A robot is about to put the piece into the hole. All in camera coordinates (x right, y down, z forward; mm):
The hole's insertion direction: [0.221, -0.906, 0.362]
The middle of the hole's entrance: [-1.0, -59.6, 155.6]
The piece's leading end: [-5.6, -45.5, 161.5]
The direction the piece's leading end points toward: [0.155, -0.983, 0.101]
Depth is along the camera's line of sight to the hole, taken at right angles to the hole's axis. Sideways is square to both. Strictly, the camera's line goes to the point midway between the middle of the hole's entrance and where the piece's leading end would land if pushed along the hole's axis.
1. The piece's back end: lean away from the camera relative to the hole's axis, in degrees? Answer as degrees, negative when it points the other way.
15
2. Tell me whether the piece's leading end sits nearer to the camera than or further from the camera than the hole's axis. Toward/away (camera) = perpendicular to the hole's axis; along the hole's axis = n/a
further
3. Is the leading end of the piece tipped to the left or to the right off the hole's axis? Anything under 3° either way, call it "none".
left
